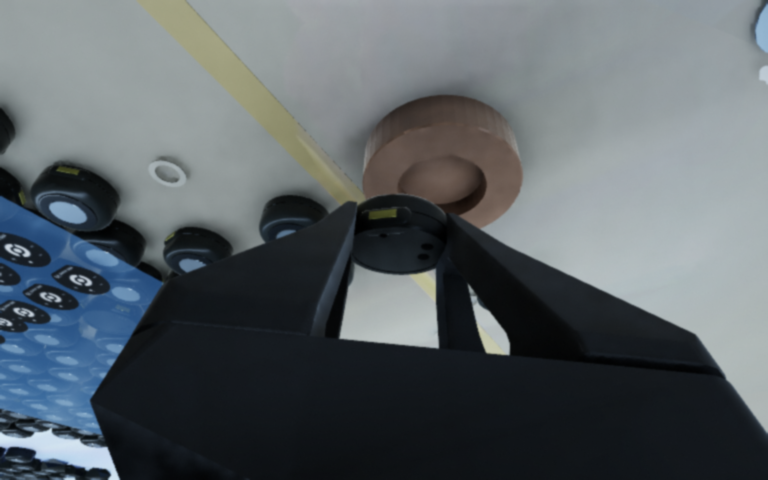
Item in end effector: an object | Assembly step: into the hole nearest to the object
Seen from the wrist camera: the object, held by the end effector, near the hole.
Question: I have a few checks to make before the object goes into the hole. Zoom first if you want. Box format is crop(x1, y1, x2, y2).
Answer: crop(210, 0, 570, 360)
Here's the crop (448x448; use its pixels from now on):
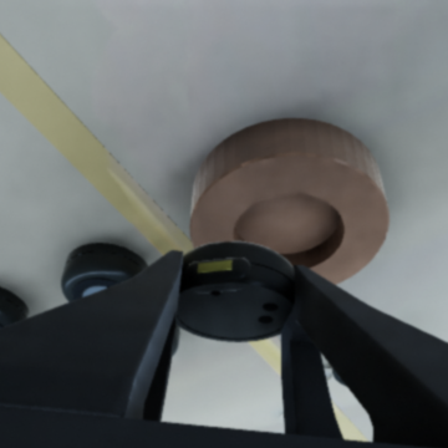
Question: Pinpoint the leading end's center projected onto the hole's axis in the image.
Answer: (292, 307)
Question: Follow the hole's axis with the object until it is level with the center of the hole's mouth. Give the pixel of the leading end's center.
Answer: (235, 194)
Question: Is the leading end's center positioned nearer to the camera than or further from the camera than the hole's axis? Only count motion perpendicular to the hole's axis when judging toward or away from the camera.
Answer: Nearer
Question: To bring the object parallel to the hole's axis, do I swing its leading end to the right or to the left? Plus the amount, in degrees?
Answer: 2° left
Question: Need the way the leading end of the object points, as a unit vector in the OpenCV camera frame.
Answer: [0.06, -0.87, 0.48]
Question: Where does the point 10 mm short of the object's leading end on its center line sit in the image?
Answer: (232, 304)
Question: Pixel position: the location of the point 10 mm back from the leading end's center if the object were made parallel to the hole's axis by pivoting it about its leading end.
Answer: (234, 301)
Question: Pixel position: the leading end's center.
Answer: (234, 267)
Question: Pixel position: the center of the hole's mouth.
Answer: (288, 234)
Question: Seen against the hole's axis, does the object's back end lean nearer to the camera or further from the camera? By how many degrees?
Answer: 9° further
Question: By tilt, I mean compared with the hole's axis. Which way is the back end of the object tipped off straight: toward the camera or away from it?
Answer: The back end is tipped away from the camera.
